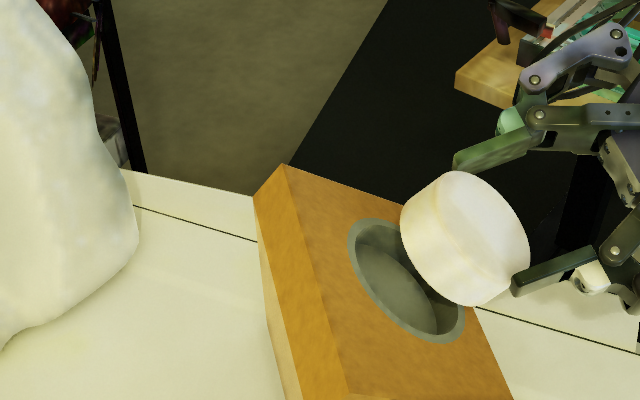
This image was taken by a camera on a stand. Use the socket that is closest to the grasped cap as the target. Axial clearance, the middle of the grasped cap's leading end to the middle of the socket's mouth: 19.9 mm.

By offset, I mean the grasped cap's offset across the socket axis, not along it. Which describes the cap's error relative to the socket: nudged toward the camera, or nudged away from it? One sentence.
It's nudged away from the camera.
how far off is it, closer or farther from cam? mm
farther, 11.6 mm
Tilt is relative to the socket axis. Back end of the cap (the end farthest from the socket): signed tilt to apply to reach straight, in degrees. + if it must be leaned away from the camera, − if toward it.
8°
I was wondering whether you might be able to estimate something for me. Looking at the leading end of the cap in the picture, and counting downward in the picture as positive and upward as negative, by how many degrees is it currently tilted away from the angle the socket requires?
-5°
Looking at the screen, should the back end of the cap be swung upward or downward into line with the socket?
upward
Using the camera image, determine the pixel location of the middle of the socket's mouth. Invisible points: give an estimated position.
[407, 277]
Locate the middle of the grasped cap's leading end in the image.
[446, 250]
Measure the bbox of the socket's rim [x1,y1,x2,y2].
[355, 225, 458, 334]
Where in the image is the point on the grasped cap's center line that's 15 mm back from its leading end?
[468, 235]
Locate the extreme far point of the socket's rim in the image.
[431, 257]
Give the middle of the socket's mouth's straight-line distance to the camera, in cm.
38.1 cm
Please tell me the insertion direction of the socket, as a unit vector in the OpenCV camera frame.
[-0.59, 0.63, 0.51]
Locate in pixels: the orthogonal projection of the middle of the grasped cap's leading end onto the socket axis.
[434, 253]
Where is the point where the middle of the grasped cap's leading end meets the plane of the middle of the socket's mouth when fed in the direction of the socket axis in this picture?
[420, 274]
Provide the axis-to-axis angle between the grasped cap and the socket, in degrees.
9
